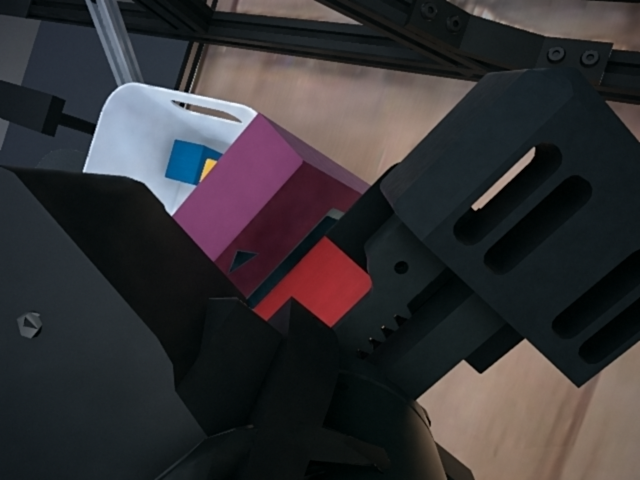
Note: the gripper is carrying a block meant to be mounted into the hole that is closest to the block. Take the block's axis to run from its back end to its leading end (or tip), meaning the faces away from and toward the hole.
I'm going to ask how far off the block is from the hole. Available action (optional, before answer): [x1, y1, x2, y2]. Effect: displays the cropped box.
[180, 180, 420, 420]
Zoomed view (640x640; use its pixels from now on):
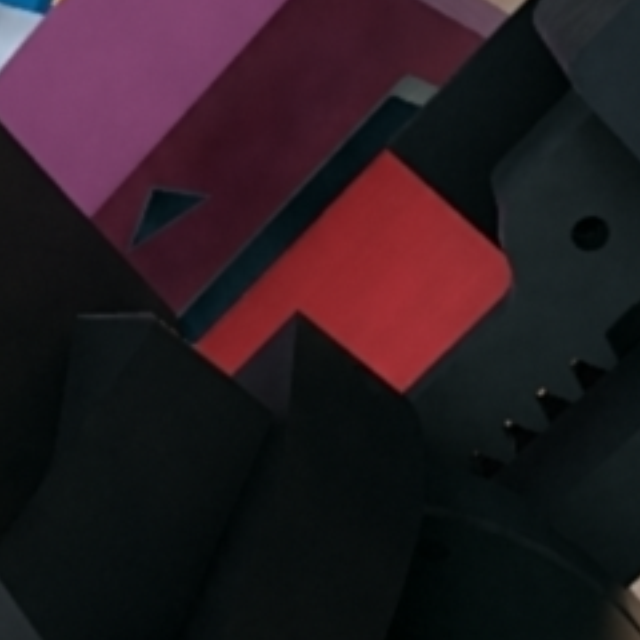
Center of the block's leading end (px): (309, 249)
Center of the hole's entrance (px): (289, 228)
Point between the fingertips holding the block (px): (361, 306)
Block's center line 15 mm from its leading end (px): (365, 319)
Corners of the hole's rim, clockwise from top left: (391, 94), (429, 108), (201, 344), (150, 346)
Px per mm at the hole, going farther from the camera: 2.2
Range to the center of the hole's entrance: 21.3 cm
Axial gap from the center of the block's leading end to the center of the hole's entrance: 9.8 mm
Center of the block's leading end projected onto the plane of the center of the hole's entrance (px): (274, 205)
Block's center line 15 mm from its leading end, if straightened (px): (365, 320)
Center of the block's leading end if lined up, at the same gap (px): (322, 270)

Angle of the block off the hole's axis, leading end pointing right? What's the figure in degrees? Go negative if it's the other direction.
-1

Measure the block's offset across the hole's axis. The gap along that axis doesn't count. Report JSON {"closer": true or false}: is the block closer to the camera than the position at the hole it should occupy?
{"closer": true}

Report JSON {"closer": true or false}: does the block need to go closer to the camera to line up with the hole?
{"closer": false}
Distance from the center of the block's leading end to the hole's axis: 11.5 mm
